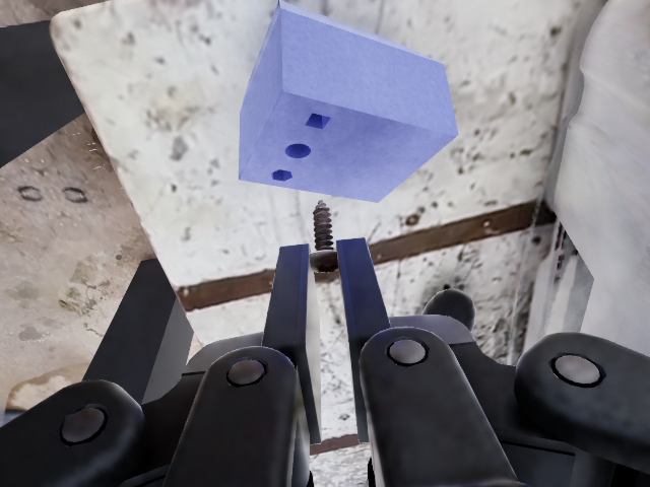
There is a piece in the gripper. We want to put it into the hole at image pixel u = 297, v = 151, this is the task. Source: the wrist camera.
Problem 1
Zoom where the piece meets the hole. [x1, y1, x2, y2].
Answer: [220, 100, 420, 300]
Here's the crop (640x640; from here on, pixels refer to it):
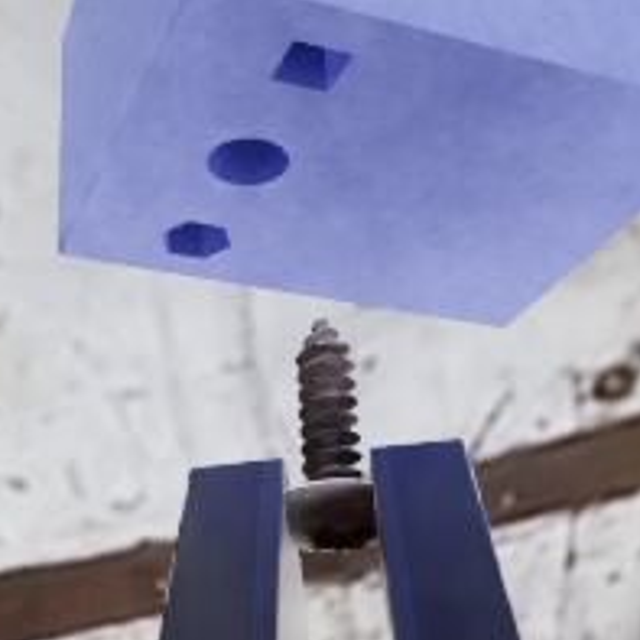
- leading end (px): (321, 322)
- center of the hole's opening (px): (248, 162)
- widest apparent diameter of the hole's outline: 83 px
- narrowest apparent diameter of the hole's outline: 47 px
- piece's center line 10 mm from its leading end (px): (329, 448)
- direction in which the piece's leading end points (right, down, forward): [-0.06, -0.92, 0.38]
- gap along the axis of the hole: 15 mm
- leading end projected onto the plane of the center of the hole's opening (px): (310, 145)
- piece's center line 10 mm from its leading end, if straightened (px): (328, 449)
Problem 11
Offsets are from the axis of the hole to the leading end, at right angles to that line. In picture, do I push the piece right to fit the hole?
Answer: No
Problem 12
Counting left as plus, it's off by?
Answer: -5 mm
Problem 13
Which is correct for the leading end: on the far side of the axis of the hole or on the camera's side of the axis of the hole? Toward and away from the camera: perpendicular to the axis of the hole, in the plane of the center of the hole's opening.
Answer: camera's side
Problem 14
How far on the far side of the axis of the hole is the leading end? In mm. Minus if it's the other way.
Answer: -2
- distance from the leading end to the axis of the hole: 5 mm
